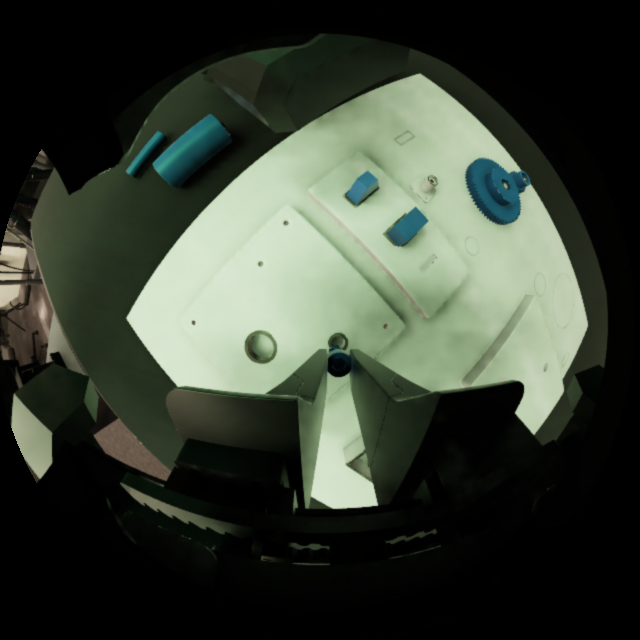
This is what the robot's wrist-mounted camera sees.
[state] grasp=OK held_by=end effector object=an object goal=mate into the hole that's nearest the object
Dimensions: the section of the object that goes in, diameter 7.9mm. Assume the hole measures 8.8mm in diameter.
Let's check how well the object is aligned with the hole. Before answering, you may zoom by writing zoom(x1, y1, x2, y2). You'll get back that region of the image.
zoom(290, 270, 390, 370)
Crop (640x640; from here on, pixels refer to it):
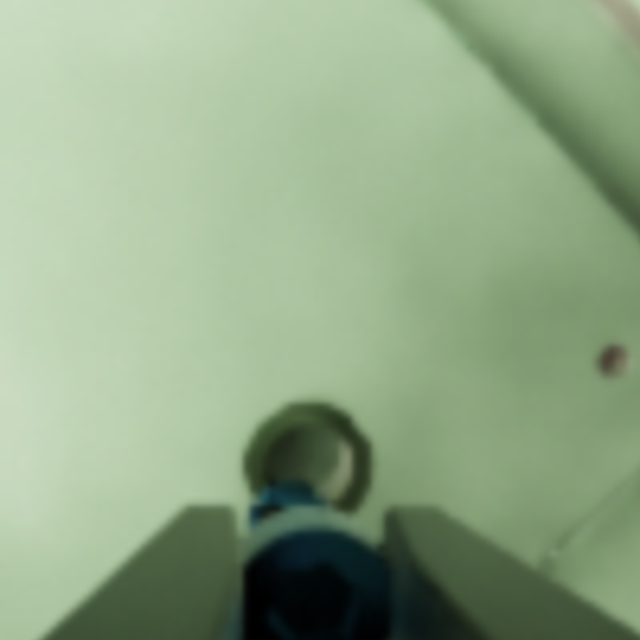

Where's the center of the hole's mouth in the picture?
[308, 468]

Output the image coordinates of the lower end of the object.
[289, 521]

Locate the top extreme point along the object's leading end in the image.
[290, 479]

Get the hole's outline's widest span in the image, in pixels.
91

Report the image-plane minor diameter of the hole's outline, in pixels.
88

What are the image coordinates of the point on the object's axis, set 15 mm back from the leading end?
[301, 564]

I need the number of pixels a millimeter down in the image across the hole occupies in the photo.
10.1

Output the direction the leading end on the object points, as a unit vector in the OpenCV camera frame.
[0.00, -0.09, 1.00]

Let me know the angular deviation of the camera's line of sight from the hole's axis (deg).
13

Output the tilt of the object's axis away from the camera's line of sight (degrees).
14

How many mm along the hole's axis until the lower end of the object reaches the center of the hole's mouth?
Unclear from nearly end-on: about 3 to 18 mm. A side view would help.

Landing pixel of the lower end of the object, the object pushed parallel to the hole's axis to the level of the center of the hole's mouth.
[283, 501]

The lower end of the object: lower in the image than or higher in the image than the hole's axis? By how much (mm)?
3.3 mm lower

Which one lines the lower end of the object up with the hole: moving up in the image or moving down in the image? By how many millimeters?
3.3 mm up

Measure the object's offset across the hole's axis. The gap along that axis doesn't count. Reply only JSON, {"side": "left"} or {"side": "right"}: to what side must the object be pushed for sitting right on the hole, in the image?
{"side": "right"}

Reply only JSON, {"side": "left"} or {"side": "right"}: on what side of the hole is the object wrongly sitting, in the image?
{"side": "left"}

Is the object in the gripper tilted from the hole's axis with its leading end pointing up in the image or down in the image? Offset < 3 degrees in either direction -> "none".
none
